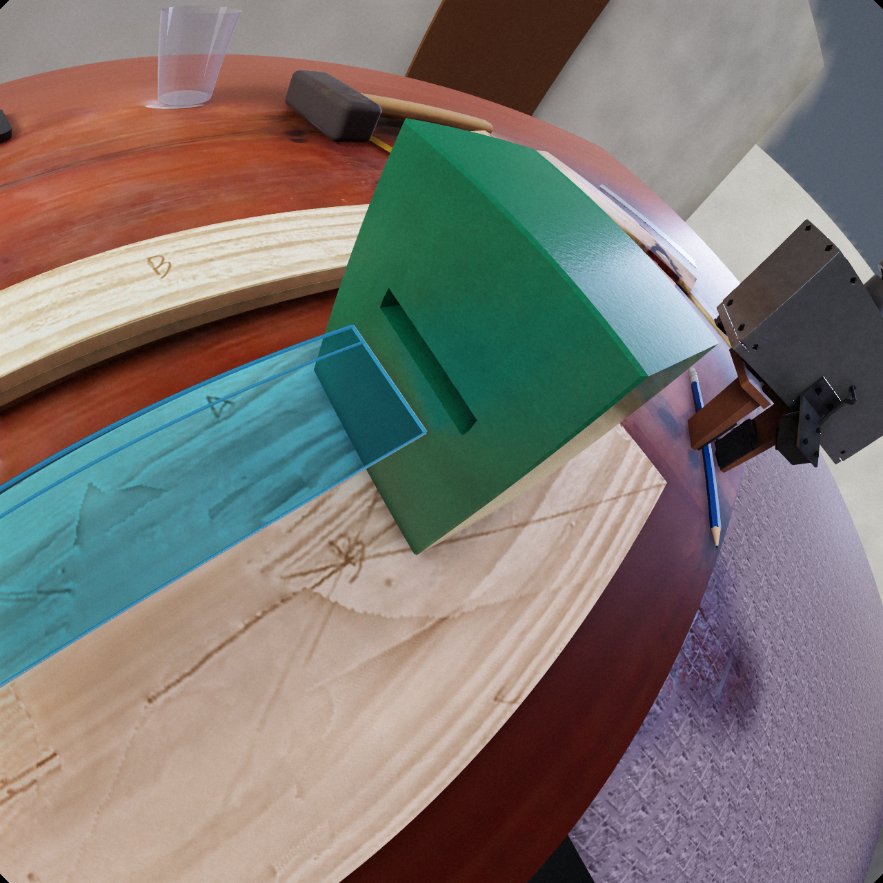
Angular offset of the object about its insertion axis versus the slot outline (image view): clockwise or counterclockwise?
clockwise

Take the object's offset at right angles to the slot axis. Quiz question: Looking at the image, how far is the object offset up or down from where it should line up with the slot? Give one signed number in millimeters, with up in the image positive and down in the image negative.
-2 mm

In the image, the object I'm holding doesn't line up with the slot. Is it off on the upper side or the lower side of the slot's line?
lower

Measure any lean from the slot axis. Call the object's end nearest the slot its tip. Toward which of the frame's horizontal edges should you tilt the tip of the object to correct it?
Toward the bottom edge

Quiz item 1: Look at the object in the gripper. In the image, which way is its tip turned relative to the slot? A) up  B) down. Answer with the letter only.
A

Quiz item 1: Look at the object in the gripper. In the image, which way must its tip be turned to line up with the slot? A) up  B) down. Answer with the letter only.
B

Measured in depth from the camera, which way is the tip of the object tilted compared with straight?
Away from the camera

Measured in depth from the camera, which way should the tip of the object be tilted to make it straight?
Toward the camera

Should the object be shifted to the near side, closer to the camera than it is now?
Yes

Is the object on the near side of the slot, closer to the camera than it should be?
No

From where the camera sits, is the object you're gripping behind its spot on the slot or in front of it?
Behind
